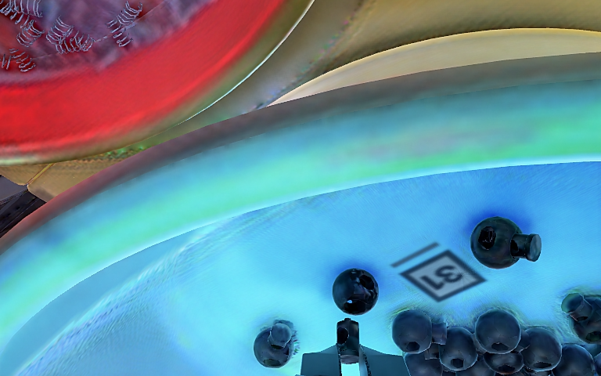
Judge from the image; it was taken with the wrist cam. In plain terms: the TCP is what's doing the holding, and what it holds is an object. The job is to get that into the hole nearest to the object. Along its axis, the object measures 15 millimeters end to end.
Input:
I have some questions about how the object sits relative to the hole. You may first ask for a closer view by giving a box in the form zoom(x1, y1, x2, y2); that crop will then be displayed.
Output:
zoom(290, 260, 400, 370)
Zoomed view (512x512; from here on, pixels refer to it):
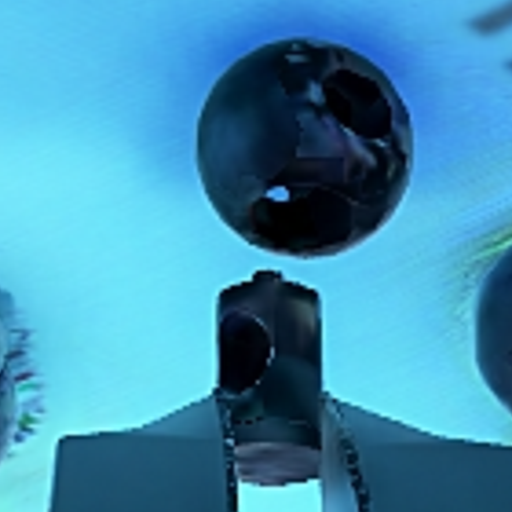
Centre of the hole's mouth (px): x=302, y=218
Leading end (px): x=268, y=275
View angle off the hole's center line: 56°
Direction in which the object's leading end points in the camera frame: [0.03, -0.81, 0.58]
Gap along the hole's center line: 0.75 cm
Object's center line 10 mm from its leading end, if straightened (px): x=265, y=387
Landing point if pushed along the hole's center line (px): x=269, y=195
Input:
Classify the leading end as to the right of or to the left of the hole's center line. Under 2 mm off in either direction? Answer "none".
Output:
Left
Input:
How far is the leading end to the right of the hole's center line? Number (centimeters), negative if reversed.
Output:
-0.27
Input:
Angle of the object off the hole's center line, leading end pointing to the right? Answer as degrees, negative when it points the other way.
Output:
-2
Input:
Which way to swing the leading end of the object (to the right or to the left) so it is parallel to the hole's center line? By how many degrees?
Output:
2° right
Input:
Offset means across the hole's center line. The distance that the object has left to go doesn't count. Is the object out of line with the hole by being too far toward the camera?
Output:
Yes
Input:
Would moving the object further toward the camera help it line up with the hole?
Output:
No
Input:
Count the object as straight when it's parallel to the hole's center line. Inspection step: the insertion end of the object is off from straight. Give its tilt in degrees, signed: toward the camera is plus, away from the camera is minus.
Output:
9°
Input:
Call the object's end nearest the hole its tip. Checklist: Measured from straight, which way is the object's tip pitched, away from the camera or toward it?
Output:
The tip is pitched 9° toward the camera.
